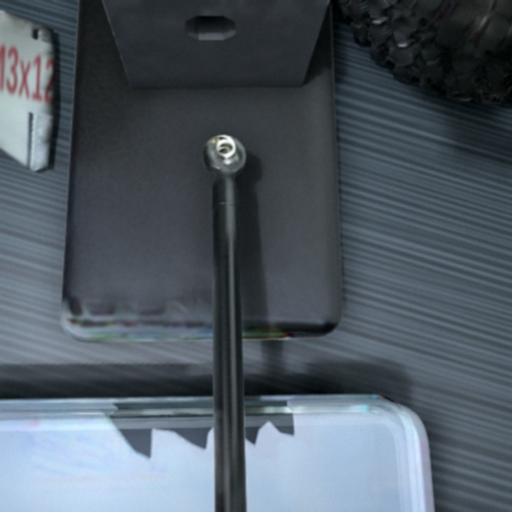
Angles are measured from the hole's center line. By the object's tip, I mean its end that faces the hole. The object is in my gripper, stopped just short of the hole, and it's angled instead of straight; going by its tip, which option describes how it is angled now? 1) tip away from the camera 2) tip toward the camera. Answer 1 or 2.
1
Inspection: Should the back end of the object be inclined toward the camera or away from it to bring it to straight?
The back end should be inclined 11° away from the camera.
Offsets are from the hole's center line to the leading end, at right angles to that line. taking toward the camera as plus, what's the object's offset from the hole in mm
-8.2 mm
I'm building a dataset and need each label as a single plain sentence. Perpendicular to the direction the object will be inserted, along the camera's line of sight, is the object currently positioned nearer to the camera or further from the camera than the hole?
It is positioned further from the camera.
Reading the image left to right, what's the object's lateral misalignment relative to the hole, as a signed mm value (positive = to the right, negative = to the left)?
+2.2 mm
